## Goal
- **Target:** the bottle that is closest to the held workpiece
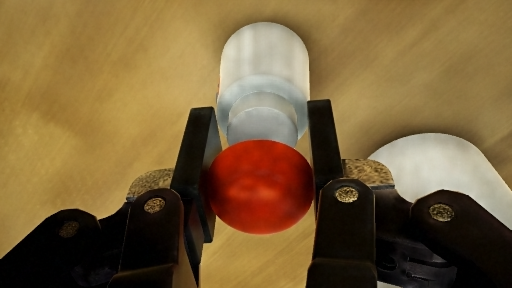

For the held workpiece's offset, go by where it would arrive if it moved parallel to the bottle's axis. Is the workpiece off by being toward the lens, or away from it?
Away from the lens, 2.4 mm.
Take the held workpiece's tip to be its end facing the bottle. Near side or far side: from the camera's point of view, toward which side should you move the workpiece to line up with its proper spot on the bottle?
Near side
